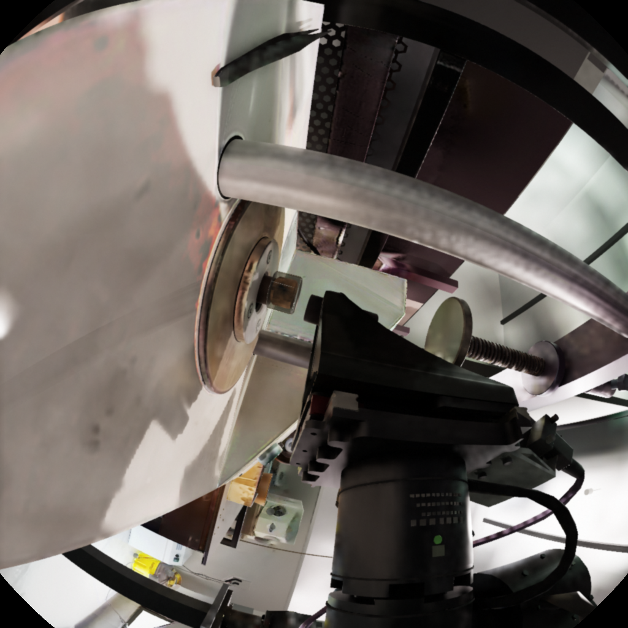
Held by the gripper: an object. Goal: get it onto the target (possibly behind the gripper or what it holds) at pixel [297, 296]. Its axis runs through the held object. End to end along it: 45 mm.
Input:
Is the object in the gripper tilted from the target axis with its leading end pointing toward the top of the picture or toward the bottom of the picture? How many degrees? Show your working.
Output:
Leading end at [307, 307]
10 mm back along its center line: [322, 312]
If it were straight, that would be at [322, 311]
The difference has a component of 0.5 px toward the bottom of the picture
At about 1.57 px/mm, that's 0.5 / 1.57 = 0.3 mm
Its tail end leans asin(0.3 / 10) = 2° that way, so its leading end points toward the top of the picture
Answer: up, 2°

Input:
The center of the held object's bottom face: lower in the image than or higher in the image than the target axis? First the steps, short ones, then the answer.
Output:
Leading end at [307, 307], target at [297, 296]
Gap along the axis ≈ 7.3 mm
Pushed straight on, it lands at [296, 304]
Its miss has a component of 8.6 px toward the bottom of the picture
Scale that way ≈ 1.58 px/mm
Offset = 8.6 / 1.58 = 5.4 mm
Answer: lower

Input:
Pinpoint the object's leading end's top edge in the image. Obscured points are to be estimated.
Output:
[311, 294]

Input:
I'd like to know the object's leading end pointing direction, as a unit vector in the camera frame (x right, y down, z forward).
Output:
[-0.96, -0.29, 0.04]

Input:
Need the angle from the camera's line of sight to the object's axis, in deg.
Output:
86°

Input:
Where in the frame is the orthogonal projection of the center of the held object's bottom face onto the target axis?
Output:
[309, 299]

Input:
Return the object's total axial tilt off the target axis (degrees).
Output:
2°
